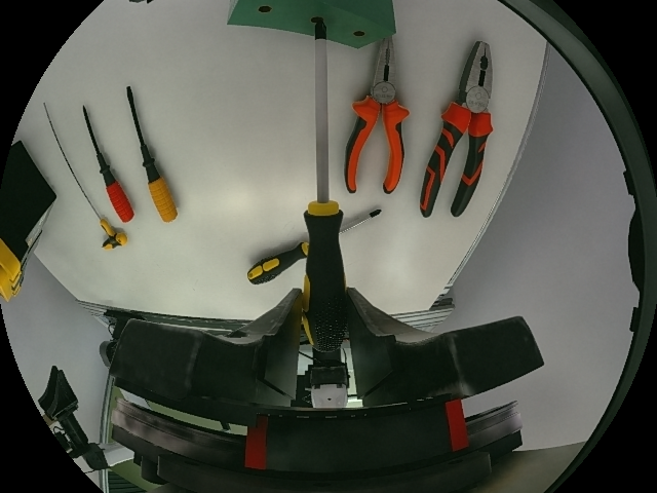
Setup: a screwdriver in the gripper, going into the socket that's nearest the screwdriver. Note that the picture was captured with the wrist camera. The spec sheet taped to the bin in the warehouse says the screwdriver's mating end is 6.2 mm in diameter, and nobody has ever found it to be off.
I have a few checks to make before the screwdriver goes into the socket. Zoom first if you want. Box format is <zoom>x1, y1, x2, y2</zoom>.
<zoom>270, 0, 380, 110</zoom>
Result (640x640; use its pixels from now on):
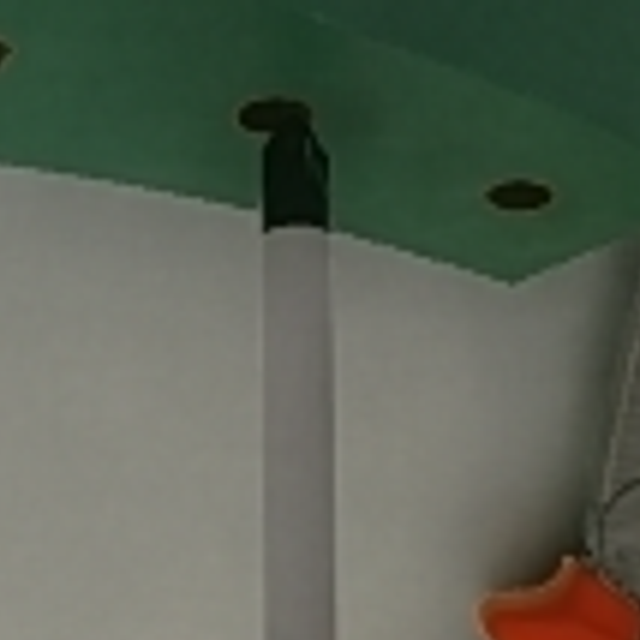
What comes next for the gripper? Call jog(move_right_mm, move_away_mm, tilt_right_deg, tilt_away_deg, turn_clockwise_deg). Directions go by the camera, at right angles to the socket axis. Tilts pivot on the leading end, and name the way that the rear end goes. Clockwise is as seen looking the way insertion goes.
jog(-1.8, 4.0, 0, -1, 0)
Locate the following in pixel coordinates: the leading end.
(294, 118)
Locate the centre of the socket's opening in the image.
(274, 116)
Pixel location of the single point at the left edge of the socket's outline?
(236, 117)
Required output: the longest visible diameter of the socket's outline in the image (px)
75 px
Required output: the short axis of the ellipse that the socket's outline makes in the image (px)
35 px
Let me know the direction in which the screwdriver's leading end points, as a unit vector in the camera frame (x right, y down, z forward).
[-0.01, -0.92, -0.39]
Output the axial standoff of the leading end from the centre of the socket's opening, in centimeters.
0.3 cm
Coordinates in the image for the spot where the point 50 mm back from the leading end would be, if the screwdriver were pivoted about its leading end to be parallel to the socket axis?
(303, 590)
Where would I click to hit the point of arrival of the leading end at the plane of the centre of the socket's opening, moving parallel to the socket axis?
(294, 95)
